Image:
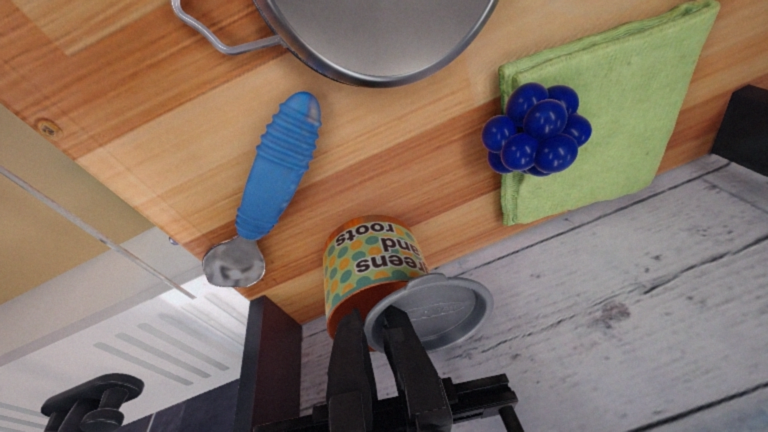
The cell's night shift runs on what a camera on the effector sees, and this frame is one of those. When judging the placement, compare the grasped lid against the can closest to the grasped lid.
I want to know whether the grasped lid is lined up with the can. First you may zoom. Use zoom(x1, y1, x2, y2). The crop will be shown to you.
zoom(280, 90, 610, 420)
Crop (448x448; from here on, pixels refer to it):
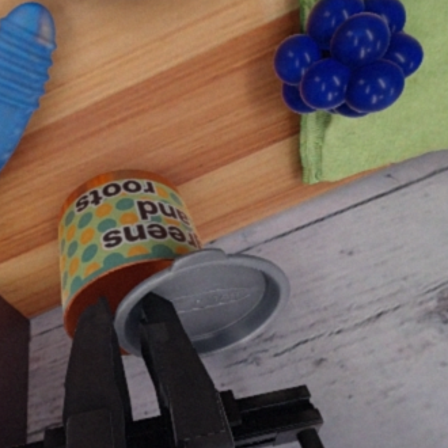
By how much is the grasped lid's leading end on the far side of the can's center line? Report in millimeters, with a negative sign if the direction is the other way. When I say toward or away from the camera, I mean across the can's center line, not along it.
-7
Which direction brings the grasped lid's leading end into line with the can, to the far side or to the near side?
far side
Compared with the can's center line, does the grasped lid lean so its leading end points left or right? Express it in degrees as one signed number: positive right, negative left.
1
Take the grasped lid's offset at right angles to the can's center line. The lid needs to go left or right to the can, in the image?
Left
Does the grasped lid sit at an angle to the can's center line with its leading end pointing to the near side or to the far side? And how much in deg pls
near side, 1°
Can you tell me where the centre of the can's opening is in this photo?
(144, 312)
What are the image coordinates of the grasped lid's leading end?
(198, 300)
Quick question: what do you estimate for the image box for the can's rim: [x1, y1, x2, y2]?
[66, 260, 218, 354]
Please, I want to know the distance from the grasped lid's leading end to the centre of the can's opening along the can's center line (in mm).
6 mm
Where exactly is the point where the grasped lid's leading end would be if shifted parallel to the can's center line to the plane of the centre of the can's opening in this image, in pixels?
(193, 288)
